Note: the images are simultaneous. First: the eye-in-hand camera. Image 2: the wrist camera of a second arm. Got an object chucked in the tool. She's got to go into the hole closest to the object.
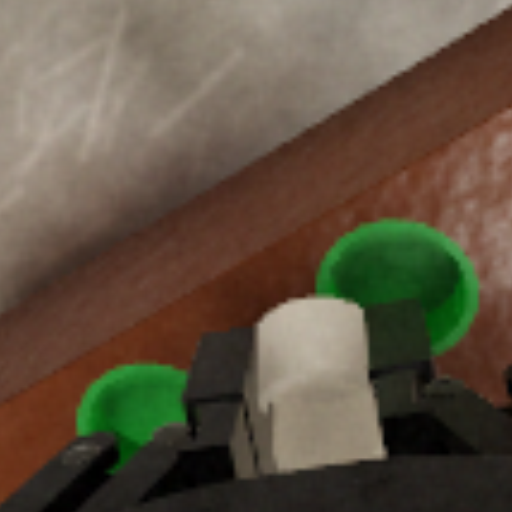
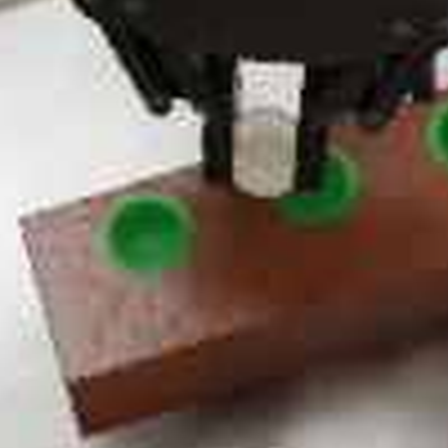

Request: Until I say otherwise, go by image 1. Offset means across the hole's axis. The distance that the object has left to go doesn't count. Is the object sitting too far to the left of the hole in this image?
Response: Yes
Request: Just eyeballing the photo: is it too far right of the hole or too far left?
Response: It's too far left.
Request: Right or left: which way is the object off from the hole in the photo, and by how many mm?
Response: Left, 11 mm
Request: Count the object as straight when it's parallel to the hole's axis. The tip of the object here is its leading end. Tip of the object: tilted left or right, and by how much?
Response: Left by 5°
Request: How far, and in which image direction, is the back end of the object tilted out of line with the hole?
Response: 5° to the right
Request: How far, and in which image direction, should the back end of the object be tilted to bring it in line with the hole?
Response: 5° to the left
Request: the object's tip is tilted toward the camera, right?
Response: yes
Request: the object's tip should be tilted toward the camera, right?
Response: no
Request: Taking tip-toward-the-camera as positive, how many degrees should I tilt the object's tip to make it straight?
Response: -8 degrees
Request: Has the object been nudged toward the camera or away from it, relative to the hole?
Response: Away from it
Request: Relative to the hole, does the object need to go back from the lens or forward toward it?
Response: Forward toward the lens, 2 mm.
